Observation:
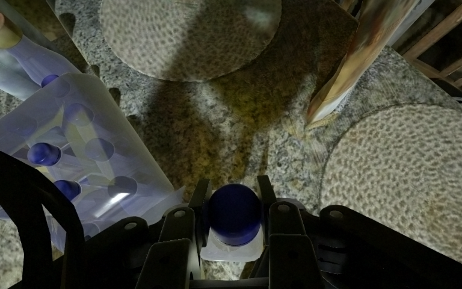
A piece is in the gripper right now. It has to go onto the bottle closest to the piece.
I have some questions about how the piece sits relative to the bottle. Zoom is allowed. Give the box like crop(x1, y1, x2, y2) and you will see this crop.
crop(160, 169, 280, 289)
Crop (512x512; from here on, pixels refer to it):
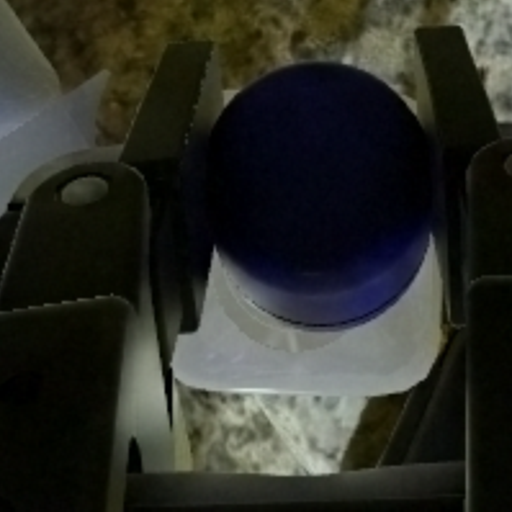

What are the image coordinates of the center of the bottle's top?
(294, 258)

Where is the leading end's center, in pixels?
(323, 214)

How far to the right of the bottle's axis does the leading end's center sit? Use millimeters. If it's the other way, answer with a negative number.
+4

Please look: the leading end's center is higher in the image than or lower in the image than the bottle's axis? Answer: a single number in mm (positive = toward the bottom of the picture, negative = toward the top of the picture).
-7

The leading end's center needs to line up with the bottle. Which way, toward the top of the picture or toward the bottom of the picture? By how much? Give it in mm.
7 mm down

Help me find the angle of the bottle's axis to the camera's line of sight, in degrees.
7

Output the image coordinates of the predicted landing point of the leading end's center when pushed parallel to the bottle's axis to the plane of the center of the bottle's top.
(321, 208)

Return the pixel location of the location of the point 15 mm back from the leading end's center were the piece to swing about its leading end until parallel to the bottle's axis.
(325, 223)

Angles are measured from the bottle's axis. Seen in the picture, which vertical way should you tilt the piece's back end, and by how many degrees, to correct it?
Down, 23°

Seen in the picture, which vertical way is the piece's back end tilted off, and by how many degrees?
Up, 23°

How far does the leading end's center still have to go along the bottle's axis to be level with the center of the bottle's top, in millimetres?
Unclear from nearly end-on: probably 6 to 21 mm. A look from the side would settle it.

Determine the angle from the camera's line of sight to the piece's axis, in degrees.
19
